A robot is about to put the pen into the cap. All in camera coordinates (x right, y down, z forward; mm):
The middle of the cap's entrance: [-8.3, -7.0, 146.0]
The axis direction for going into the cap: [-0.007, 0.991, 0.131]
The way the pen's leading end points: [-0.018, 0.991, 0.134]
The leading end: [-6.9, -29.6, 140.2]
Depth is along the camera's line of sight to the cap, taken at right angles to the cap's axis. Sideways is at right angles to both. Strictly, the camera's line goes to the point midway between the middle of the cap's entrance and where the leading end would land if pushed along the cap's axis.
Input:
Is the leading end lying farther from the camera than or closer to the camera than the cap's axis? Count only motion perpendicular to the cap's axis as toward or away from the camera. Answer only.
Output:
closer
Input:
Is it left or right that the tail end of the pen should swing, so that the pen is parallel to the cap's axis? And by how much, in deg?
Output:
left, 1 degree
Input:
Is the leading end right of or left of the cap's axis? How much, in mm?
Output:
right, 1 mm
